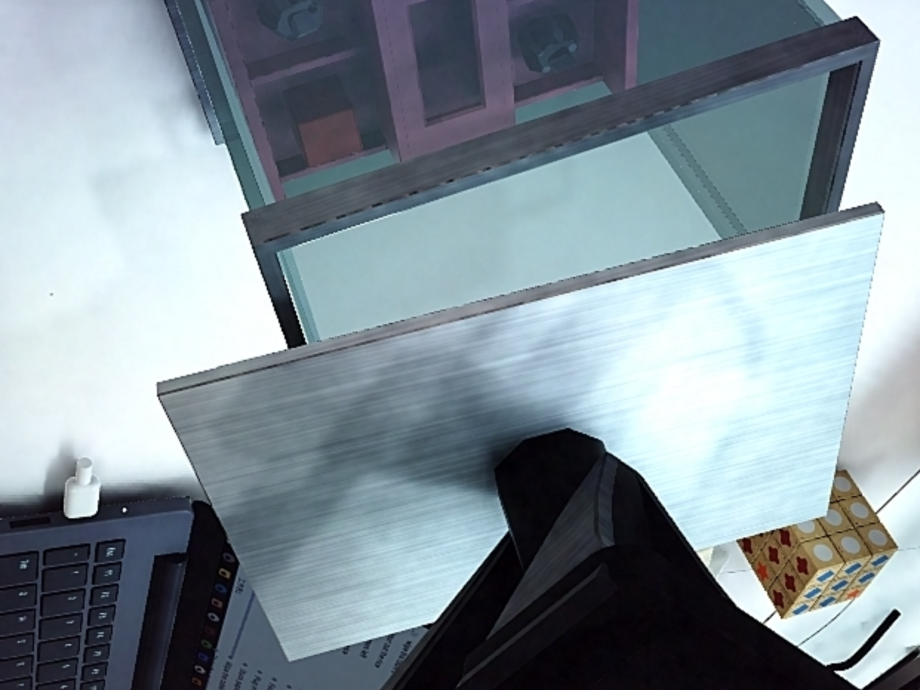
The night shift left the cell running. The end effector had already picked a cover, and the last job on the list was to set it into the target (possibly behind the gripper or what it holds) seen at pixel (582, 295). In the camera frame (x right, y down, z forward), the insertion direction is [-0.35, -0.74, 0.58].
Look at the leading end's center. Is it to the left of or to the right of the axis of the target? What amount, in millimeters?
left, 19.7 mm
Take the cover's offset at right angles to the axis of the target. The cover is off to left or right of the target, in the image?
Left
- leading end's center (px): (532, 419)
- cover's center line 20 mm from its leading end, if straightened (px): (575, 506)
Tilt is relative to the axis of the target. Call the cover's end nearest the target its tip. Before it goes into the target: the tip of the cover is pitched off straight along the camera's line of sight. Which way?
Away from the lens
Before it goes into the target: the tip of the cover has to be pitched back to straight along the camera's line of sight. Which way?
Toward the lens
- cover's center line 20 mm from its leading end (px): (562, 504)
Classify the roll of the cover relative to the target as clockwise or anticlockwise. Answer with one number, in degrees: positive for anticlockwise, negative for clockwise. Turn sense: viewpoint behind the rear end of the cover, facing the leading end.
0
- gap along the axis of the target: 22.2 mm
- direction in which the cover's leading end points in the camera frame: [-0.23, -0.70, 0.68]
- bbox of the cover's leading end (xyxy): [213, 214, 806, 587]
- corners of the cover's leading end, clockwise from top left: (213, 363), (806, 214), (775, 462), (308, 587)
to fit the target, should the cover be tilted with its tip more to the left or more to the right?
left
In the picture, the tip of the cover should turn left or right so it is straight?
left
